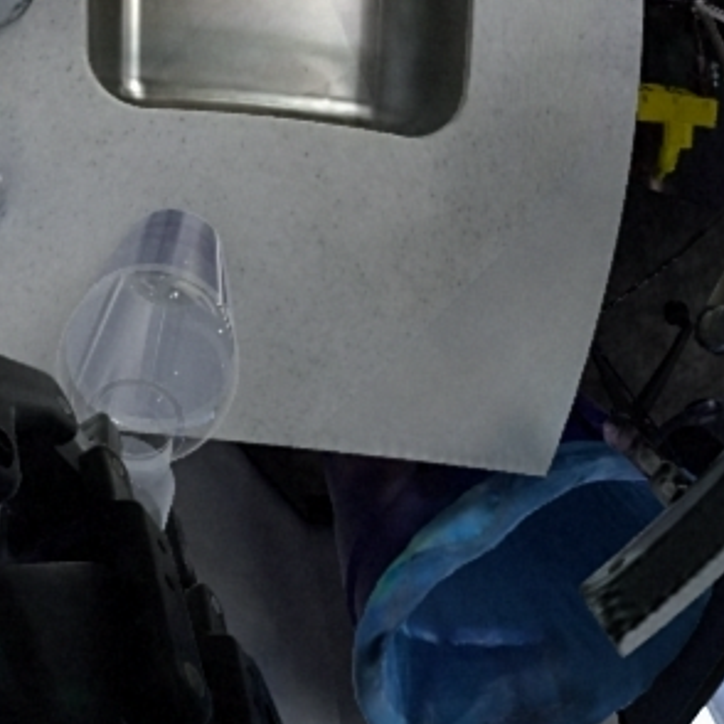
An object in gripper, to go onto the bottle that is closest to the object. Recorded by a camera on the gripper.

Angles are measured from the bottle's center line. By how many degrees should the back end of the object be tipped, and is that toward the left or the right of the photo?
6°, toward the right.
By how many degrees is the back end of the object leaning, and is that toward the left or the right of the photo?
6°, toward the left.
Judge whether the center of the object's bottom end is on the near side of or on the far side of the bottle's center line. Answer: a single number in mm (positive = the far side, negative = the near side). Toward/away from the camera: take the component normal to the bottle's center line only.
0
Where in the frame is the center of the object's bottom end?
x=122, y=481
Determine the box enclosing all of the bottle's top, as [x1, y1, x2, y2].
[83, 379, 185, 471]
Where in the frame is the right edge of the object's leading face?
x=173, y=496
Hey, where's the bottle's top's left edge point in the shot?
x=83, y=415
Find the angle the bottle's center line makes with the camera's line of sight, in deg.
28
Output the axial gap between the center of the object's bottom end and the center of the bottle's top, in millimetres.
32
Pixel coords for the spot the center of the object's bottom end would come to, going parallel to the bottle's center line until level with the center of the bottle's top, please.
x=134, y=427
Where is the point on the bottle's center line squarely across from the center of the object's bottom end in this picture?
x=121, y=481
